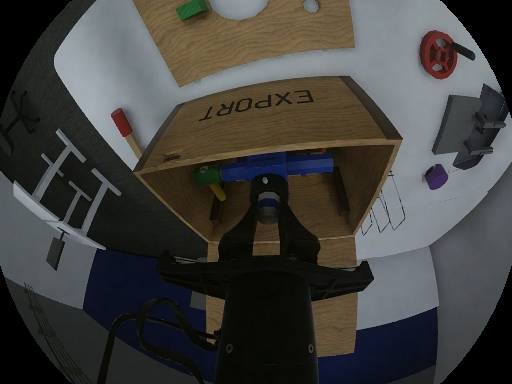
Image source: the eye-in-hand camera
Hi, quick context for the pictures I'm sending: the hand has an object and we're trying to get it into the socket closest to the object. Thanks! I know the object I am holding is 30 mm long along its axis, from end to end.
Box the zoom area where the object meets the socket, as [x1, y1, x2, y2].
[230, 150, 330, 250]
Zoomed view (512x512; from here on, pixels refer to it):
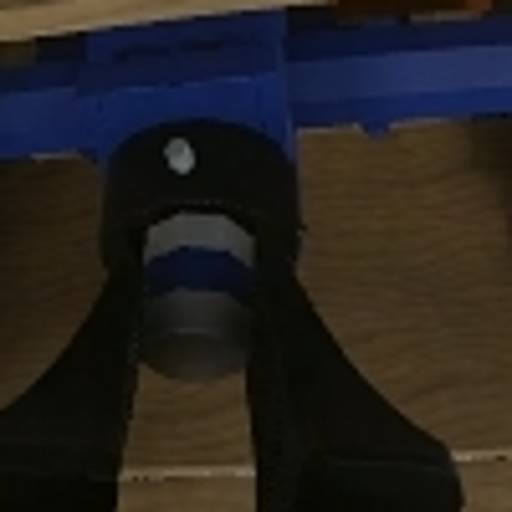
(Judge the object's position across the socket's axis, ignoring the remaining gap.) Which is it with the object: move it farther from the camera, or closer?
Move it farther from the camera, 10.5 mm.
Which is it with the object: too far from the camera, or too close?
Too close to the camera, 10.5 mm.
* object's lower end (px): (198, 237)
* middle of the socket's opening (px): (199, 261)
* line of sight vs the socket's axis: 57 deg
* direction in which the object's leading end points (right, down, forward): [0.06, -0.81, 0.59]
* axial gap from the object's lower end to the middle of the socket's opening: 0.7 mm
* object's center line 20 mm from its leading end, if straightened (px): (196, 319)
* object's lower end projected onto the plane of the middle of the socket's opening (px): (198, 234)
